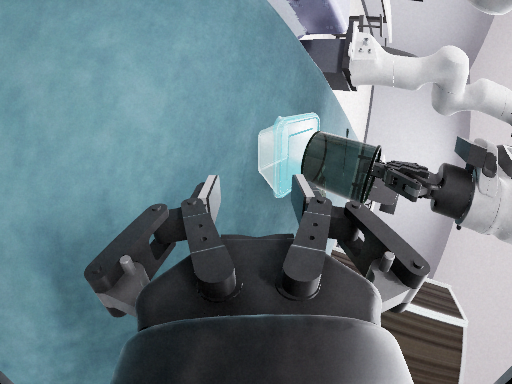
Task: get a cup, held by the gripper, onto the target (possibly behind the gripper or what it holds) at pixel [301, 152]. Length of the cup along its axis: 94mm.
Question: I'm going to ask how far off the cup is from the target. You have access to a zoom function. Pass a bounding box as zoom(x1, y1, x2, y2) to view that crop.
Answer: zoom(270, 80, 400, 210)
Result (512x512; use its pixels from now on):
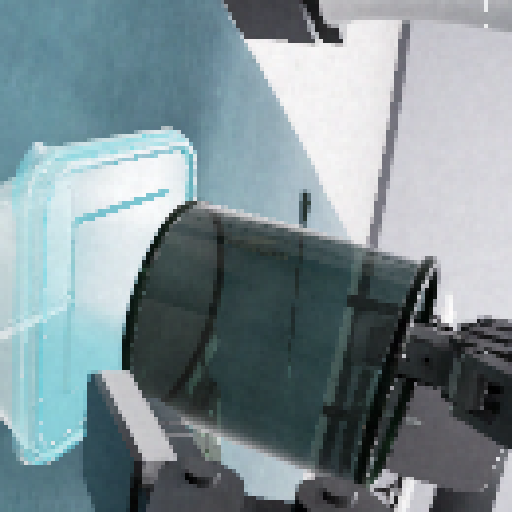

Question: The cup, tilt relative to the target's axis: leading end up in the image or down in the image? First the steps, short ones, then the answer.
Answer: Leading end at (172, 306)
50 mm back along its center line: (293, 343)
If it were straight, that would be at (296, 333)
The difference has a component of 10.4 px down in the image
At about 2.74 px/mm, that's 10.4 / 2.74 = 3.8 mm
Its back end leans asin(3.8 / 50) = 4° that way, so its leading end points up in the image
Final answer: Up

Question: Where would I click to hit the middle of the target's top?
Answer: (125, 284)

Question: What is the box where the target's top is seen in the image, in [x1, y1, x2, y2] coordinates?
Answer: [65, 188, 174, 398]

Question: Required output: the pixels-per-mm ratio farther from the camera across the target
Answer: 1.0

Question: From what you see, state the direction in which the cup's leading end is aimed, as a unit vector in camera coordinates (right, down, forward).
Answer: [-0.78, -0.33, 0.53]

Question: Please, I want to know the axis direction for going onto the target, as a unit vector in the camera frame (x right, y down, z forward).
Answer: [-0.80, -0.26, 0.54]

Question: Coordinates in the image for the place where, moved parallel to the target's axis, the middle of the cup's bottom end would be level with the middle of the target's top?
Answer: (122, 295)
